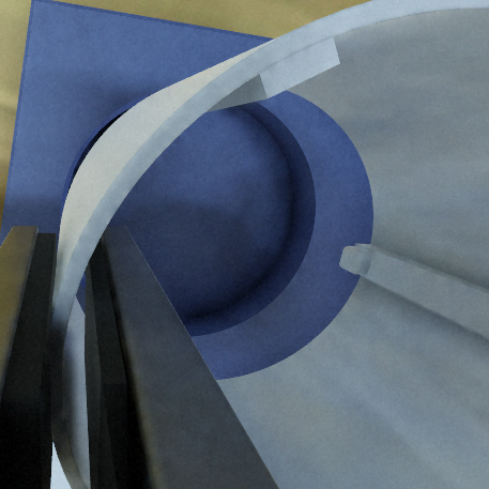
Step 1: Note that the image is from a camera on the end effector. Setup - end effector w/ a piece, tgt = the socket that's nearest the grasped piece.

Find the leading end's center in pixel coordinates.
[219, 247]

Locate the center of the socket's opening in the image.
[184, 219]

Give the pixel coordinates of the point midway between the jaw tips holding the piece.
[69, 293]

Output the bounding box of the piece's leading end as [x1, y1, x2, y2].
[59, 72, 381, 386]

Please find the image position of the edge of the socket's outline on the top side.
[192, 85]

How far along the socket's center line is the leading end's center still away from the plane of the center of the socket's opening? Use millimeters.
Unclear when looking along the axis: probably 32 to 48 mm. A look from the side would help.

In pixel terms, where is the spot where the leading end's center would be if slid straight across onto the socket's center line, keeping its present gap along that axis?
[206, 236]

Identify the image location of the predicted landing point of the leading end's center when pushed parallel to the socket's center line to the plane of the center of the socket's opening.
[194, 227]

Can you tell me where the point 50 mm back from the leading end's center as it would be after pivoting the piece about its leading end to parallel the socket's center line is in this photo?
[300, 311]

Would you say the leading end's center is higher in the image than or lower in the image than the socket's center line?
lower

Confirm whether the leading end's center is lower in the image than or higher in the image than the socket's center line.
lower

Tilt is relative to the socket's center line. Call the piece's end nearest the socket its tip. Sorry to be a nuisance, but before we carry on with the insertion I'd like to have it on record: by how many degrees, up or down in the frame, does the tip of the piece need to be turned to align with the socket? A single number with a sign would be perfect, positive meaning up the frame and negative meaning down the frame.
-4.4°

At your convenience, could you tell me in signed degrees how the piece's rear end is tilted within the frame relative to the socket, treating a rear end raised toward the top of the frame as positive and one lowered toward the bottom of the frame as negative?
-4.4°

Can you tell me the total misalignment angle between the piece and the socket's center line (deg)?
7.3 degrees
